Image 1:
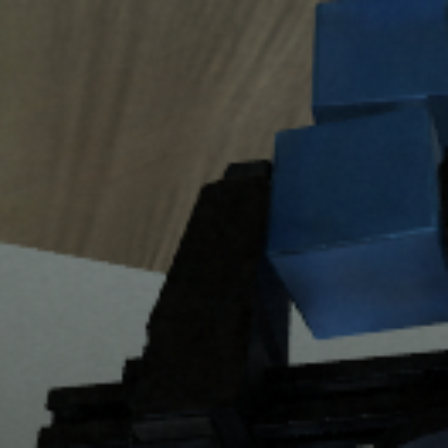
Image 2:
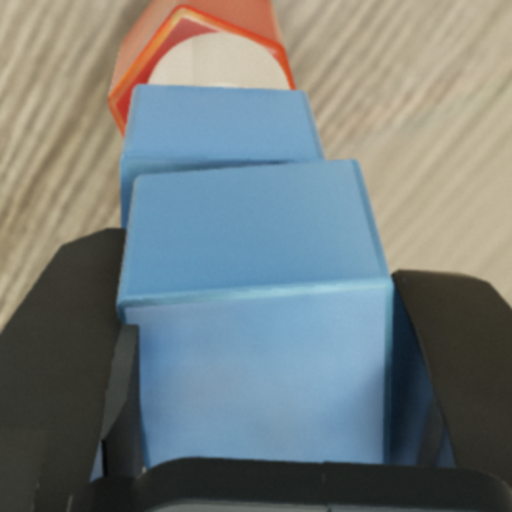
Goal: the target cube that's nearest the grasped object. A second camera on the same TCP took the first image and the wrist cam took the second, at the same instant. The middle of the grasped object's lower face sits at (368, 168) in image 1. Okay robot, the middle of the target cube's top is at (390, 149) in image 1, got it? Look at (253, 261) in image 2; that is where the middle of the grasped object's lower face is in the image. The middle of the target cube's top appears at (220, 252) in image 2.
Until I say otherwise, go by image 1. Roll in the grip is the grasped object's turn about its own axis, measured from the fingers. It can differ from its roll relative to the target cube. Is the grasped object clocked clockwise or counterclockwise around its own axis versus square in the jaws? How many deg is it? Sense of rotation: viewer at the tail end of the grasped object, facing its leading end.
counterclockwise, 7°
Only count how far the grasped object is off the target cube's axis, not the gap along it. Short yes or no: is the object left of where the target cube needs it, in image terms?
Yes
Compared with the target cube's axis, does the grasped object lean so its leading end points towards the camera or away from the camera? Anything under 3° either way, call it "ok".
away
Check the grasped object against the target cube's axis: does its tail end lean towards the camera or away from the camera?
towards
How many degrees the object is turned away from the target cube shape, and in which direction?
7° counterclockwise
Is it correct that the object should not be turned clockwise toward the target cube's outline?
No
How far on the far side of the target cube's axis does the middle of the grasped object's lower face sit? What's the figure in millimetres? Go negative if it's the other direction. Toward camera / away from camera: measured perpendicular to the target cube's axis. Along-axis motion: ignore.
1.3
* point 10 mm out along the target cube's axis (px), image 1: (391, 189)
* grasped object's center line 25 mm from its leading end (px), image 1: (370, 272)
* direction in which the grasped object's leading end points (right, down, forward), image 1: [-0.01, -0.77, 0.64]
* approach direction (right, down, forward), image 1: [-0.01, -0.81, 0.59]
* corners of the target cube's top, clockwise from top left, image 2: (118, 152), (331, 160), (310, 341), (120, 335)
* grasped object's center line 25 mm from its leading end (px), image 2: (261, 376)
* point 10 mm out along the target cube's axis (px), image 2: (221, 288)
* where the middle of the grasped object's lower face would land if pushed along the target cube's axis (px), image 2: (252, 248)
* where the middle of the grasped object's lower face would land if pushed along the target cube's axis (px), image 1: (368, 153)
